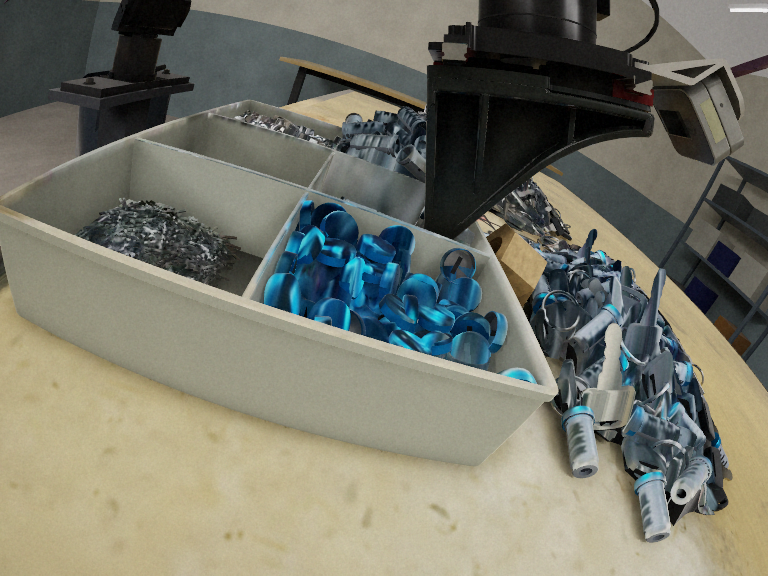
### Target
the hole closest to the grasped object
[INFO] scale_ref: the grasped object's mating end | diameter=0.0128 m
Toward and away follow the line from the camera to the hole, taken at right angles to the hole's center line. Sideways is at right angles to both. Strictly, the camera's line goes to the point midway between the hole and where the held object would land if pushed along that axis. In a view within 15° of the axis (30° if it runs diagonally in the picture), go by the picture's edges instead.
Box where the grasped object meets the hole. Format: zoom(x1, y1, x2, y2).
zoom(410, 160, 530, 280)
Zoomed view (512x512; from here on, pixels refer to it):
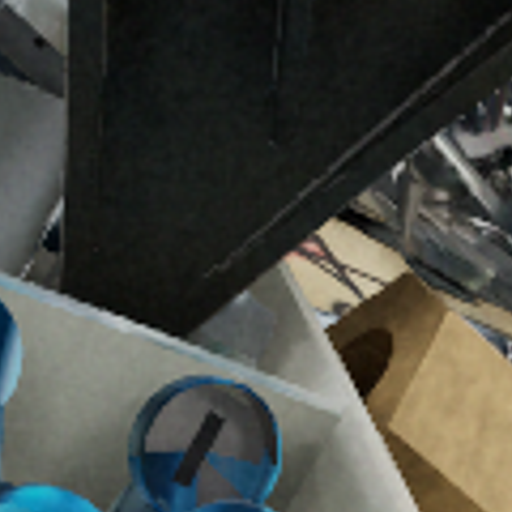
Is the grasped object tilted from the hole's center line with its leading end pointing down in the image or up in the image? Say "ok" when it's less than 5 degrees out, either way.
up
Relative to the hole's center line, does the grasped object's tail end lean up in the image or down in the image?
down
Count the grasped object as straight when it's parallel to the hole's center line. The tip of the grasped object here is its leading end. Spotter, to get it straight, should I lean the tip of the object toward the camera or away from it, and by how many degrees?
Away from the camera, 10°
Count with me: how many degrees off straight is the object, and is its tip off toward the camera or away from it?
10 degrees, toward the camera.
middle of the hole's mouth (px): (350, 376)
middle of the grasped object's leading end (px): (253, 353)
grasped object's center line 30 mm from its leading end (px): (41, 237)
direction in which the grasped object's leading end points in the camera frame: [0.89, 0.46, 0.05]
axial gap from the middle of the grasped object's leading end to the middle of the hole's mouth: 11.3 mm
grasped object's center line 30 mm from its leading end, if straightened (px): (69, 206)
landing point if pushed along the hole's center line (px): (317, 405)
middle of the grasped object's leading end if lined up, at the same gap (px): (286, 322)
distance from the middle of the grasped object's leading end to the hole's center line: 5.9 mm
